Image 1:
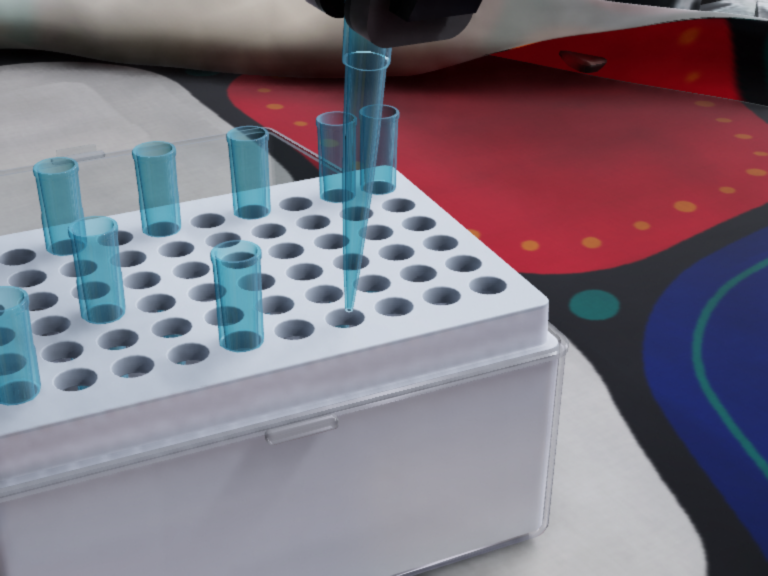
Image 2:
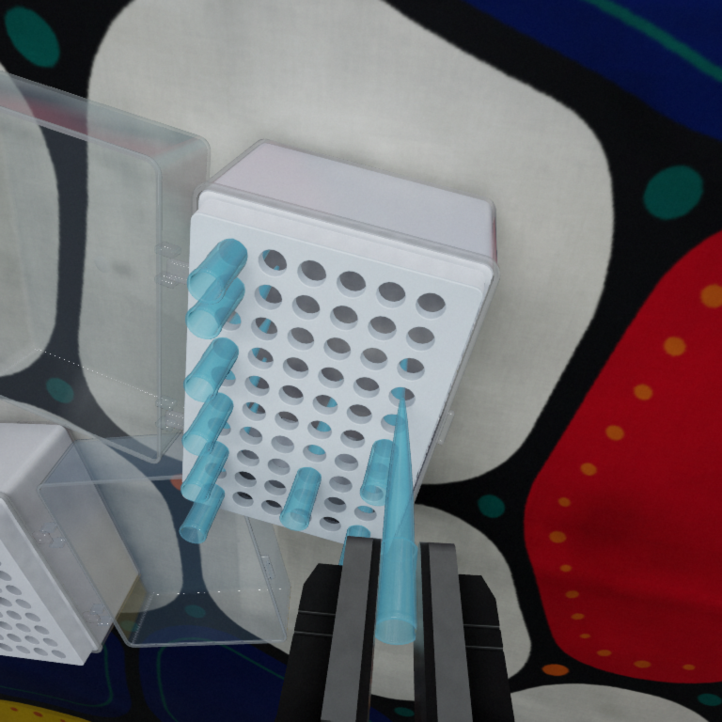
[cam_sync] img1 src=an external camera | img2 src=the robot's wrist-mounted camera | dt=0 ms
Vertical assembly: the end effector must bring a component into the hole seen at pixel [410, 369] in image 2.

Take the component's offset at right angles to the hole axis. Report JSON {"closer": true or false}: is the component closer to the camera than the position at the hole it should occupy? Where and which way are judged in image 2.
{"closer": false}

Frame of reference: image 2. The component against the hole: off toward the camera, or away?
away

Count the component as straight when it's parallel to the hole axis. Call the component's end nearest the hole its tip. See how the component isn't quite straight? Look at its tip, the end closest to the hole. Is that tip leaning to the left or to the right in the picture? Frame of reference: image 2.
Left

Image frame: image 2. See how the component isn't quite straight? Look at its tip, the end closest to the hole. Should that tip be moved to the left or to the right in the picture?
Right
